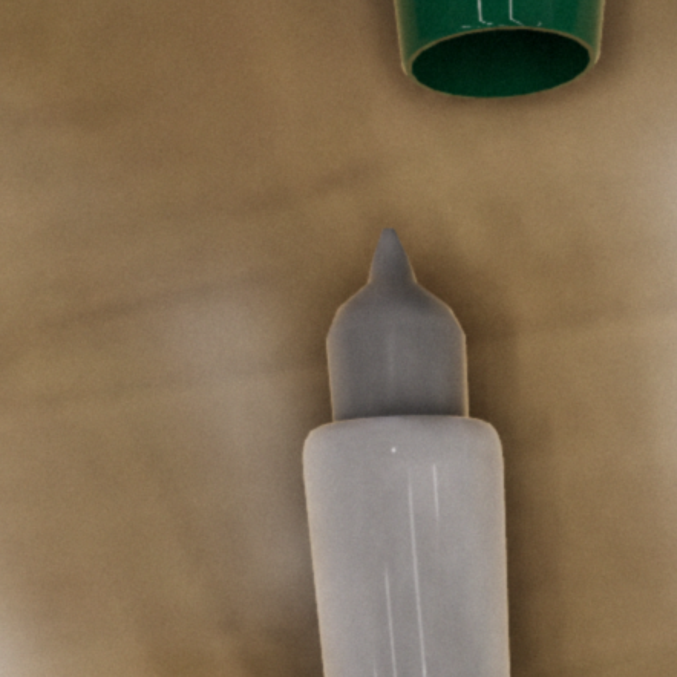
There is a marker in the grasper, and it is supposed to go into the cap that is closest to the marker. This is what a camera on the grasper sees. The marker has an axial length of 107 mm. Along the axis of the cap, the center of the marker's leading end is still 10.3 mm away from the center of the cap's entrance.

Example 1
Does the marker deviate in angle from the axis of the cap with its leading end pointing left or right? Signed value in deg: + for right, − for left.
0

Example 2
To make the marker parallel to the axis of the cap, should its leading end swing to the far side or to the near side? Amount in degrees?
Near side, 9 deg

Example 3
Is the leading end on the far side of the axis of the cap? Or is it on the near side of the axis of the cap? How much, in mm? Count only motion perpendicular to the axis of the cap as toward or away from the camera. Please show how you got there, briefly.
Leading end at (388, 230), cap at (500, 66)
Gap along the axis ≈ 10.3 mm
Pushed straight in, it lands at (377, 68)
Its miss has a component of 2.9 px to the near side
Scale that way ≈ 4.95 px/mm
Offset = 2.9 / 4.95 = 0.6 mm
Answer: Near side, 0.6 mm

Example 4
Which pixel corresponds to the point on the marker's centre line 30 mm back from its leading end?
(413, 600)
